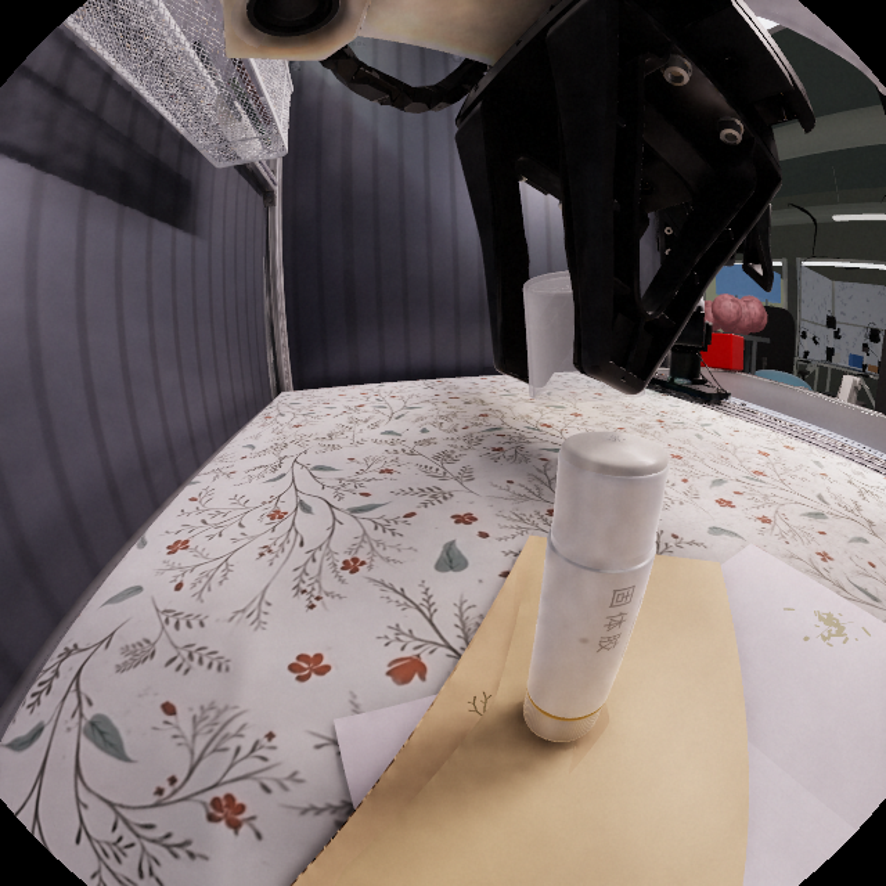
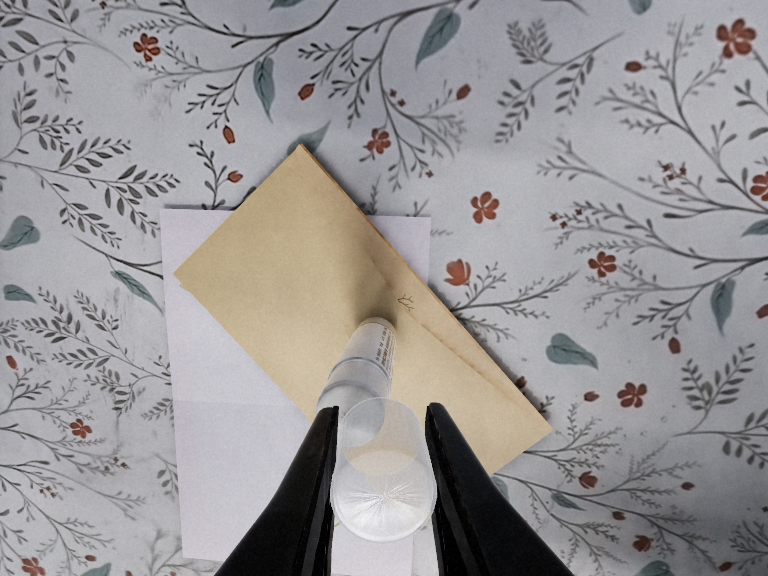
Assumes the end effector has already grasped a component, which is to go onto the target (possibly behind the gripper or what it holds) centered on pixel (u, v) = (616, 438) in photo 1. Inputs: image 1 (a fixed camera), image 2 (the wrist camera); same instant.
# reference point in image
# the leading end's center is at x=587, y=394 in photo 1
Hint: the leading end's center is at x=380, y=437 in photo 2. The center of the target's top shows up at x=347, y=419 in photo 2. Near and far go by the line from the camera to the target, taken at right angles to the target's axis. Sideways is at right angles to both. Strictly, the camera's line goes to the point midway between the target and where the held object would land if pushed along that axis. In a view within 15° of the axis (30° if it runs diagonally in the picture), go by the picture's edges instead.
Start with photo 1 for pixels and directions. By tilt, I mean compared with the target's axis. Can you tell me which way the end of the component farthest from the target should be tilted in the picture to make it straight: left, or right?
Right
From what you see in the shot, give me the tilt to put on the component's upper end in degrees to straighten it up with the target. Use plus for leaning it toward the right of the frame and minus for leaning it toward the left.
5°
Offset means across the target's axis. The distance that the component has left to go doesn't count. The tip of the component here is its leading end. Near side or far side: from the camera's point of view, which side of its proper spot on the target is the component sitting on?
Far side
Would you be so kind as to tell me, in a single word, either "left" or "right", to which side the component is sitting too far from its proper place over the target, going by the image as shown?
left
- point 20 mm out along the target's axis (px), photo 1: x=622, y=338
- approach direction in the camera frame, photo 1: [0.03, 0.95, 0.31]
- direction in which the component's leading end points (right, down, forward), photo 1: [0.09, 0.97, 0.21]
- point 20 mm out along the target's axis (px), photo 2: x=334, y=457
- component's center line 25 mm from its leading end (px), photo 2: x=384, y=497
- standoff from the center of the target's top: 6.8 mm
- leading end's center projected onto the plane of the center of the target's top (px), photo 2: x=382, y=425
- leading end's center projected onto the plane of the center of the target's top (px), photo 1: x=585, y=424
